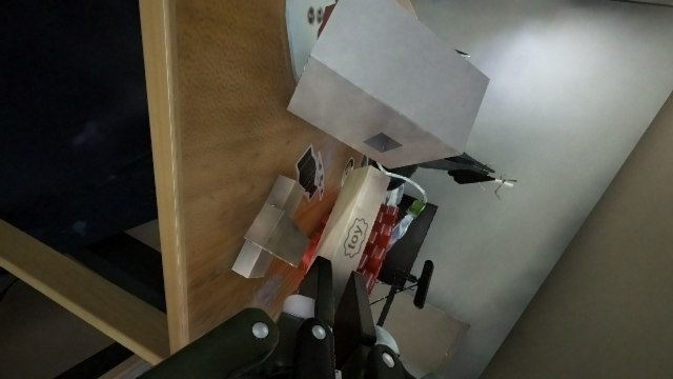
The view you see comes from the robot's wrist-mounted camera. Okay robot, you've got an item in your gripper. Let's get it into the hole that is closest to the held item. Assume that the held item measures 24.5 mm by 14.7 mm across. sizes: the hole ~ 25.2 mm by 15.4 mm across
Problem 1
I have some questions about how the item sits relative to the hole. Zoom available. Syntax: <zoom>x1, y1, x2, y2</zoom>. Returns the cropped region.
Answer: <zoom>270, 60, 480, 270</zoom>
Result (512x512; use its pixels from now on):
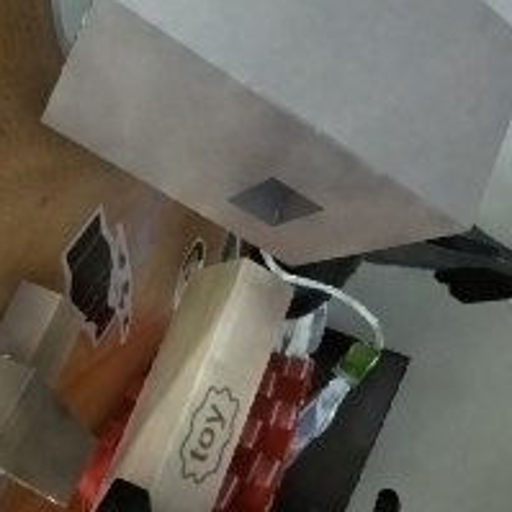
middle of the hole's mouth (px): (272, 204)
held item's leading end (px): (241, 277)
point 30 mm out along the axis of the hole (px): (226, 311)
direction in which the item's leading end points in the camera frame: [0.38, -0.89, 0.23]
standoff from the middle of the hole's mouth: 22.4 mm
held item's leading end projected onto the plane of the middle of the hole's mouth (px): (277, 194)

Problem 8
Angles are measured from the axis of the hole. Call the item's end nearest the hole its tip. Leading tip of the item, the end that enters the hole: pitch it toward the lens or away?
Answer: Toward the lens

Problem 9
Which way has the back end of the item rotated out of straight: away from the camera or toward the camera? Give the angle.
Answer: Toward the camera, 4°

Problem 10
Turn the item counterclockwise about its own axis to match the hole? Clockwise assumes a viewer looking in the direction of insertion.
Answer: yes

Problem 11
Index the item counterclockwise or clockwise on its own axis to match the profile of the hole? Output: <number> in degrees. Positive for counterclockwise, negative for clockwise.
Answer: 5

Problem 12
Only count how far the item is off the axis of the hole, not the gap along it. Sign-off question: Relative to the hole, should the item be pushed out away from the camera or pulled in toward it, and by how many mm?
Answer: Out away from the camera, 6.5 mm

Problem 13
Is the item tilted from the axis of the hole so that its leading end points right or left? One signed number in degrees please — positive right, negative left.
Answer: -1
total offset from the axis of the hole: 6.5 mm
